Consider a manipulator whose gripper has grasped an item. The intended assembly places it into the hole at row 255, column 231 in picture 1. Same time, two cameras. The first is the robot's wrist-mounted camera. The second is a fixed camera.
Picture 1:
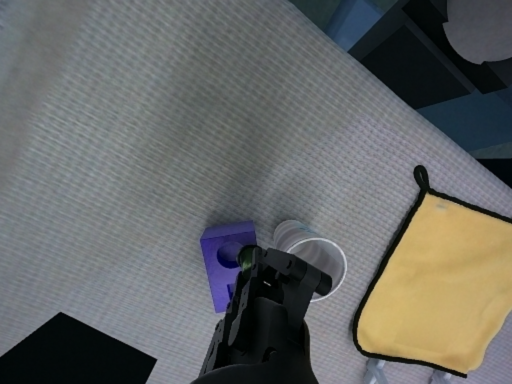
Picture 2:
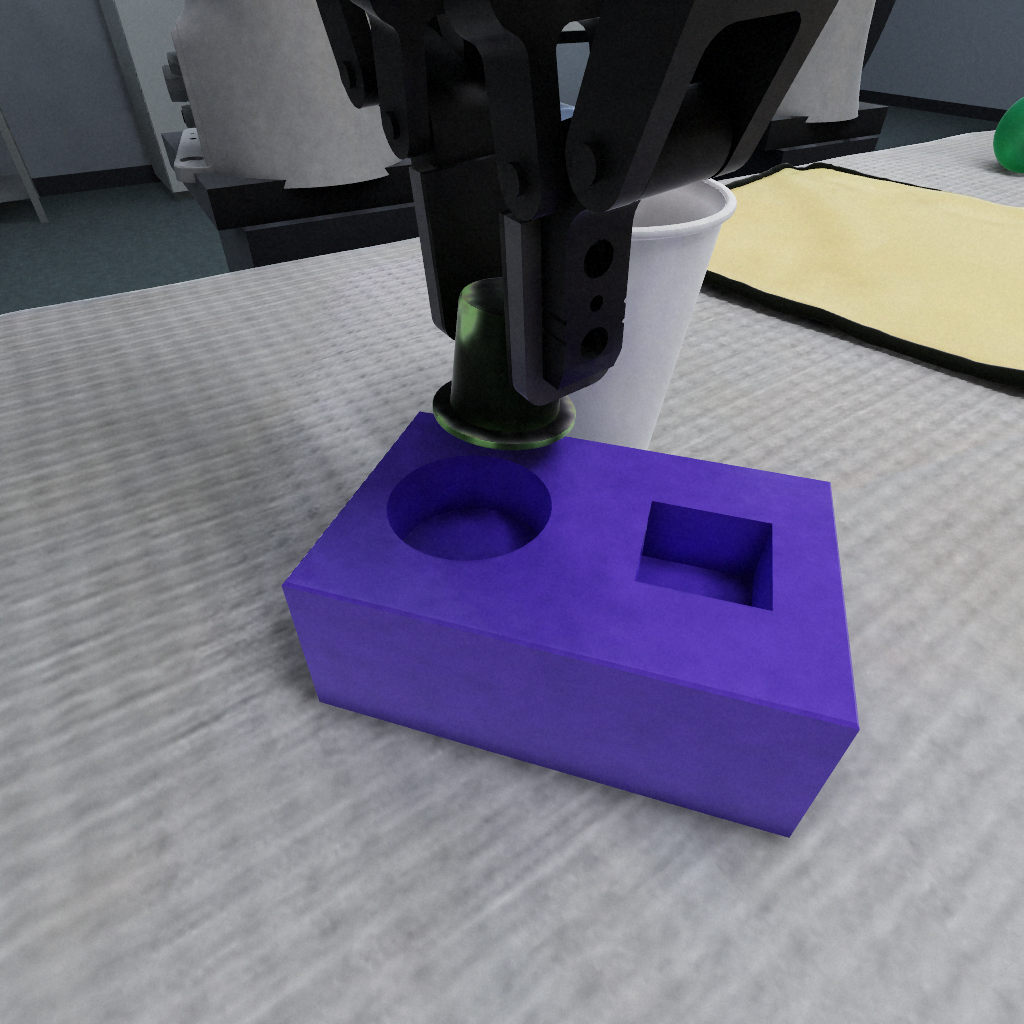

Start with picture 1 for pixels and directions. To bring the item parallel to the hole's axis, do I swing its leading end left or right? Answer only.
right
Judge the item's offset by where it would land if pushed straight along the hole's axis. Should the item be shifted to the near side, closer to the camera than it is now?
No
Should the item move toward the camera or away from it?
away
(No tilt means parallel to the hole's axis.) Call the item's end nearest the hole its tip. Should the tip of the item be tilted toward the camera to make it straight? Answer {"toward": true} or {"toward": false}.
{"toward": false}
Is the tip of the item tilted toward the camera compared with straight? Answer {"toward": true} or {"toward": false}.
{"toward": true}
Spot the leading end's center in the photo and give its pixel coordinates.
(250, 256)
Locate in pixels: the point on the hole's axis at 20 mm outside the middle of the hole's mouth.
(230, 264)
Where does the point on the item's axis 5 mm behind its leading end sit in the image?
(251, 259)
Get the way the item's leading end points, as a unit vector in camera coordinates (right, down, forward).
[-0.14, -0.24, 0.96]
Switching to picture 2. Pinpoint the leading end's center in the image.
(504, 411)
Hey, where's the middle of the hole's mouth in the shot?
(469, 502)
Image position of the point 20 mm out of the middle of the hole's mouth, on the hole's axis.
(466, 427)
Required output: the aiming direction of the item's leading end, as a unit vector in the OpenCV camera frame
[-0.09, 0.78, 0.62]
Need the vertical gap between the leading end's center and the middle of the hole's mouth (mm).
10.3
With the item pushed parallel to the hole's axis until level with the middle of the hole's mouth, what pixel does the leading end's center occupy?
(504, 447)
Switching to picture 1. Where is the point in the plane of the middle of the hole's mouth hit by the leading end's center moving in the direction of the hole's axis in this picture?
(250, 252)
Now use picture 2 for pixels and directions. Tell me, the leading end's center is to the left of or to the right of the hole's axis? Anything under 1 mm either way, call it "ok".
right
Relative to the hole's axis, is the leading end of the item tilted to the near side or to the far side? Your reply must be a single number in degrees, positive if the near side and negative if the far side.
1
